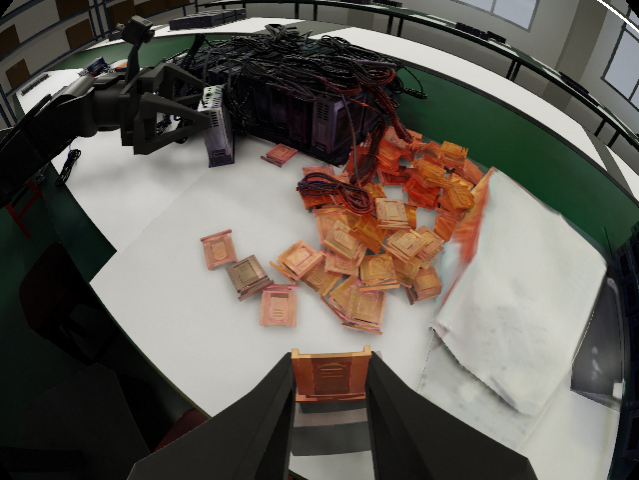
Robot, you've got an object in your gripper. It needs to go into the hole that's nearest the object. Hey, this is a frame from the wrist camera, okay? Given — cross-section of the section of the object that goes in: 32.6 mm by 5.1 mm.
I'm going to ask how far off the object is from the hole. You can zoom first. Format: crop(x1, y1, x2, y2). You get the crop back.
crop(260, 310, 410, 460)
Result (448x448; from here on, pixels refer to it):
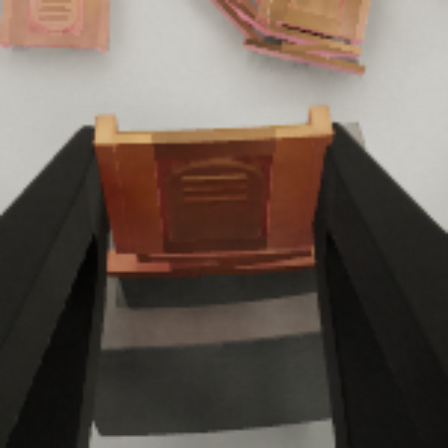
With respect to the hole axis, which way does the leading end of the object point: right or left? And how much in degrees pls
4.2 degrees left
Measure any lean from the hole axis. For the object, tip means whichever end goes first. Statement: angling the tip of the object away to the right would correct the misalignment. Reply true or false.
true
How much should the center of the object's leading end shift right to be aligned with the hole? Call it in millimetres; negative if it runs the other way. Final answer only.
1.7
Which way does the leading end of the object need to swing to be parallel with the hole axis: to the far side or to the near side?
near side
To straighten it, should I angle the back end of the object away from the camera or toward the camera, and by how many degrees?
Away from the camera, 9.9 degrees
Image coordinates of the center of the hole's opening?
[229, 282]
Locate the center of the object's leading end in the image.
[215, 264]
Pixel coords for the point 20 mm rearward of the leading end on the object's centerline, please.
[214, 197]
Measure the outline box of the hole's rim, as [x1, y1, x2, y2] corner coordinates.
[116, 252, 345, 309]
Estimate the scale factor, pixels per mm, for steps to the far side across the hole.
4.9
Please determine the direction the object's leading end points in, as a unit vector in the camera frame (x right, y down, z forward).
[0.04, 0.88, 0.47]
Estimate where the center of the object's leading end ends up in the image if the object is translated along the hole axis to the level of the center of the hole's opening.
[218, 283]
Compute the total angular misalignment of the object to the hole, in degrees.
10.7
